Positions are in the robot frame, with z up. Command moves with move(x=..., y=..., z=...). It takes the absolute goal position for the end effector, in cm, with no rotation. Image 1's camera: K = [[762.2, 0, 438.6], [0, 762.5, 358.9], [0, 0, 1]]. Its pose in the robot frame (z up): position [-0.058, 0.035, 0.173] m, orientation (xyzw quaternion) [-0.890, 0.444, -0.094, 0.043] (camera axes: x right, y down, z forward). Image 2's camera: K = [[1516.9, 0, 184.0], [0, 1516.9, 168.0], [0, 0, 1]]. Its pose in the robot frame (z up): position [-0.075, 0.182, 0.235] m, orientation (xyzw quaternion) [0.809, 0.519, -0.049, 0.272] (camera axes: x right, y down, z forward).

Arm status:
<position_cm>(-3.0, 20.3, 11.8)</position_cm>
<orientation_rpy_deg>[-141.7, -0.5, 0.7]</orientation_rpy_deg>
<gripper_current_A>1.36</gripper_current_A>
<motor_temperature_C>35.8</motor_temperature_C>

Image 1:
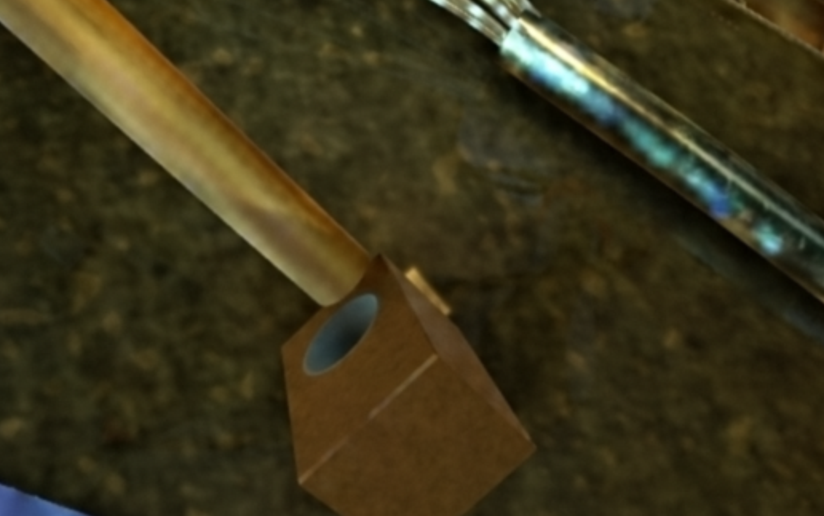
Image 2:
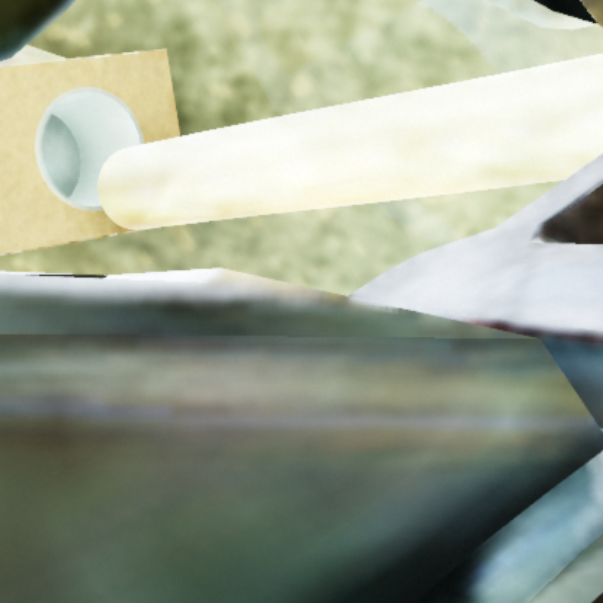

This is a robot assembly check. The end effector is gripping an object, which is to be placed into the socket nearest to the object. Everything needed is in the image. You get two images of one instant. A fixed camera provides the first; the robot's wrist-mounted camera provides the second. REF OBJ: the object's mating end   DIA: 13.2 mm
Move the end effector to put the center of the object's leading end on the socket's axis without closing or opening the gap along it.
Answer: move(x=-3.8, y=20.3, z=11.8)
